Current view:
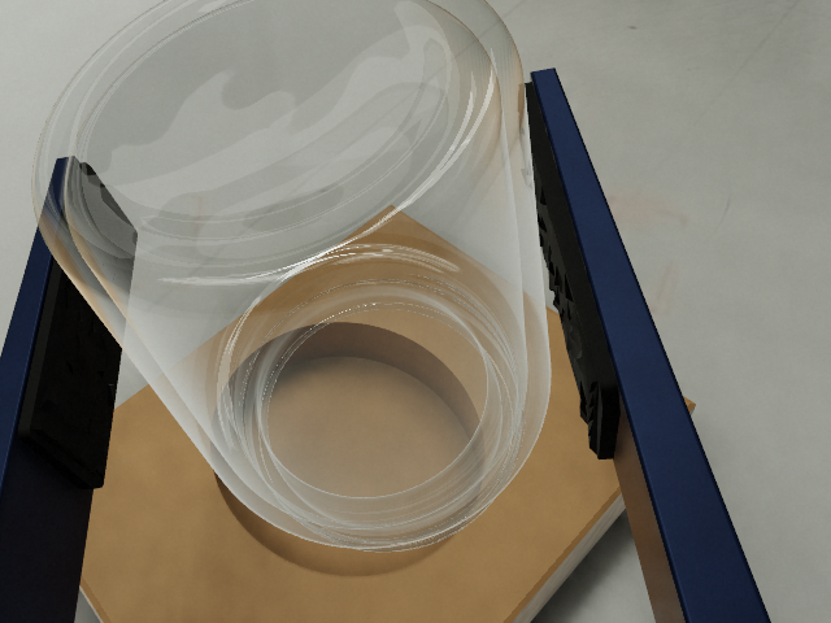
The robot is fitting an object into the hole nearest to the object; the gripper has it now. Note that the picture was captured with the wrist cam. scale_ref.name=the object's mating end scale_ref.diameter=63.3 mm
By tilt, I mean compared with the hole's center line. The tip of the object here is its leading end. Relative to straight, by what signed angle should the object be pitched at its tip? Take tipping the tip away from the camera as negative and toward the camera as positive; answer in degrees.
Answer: +5°
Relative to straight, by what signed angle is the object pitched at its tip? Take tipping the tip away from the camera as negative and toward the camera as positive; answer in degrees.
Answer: -5°
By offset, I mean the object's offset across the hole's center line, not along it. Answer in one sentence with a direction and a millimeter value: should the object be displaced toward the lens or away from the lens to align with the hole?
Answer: It should be displaced 2 mm away from the lens.
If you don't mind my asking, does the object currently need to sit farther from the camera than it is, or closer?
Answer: farther
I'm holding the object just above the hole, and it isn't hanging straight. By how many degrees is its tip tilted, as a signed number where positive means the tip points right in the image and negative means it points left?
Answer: 11°
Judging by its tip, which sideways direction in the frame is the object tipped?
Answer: Right
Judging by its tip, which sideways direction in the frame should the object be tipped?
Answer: Left
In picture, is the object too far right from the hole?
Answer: Yes
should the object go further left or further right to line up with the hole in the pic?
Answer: further left
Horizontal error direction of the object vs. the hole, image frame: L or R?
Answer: R
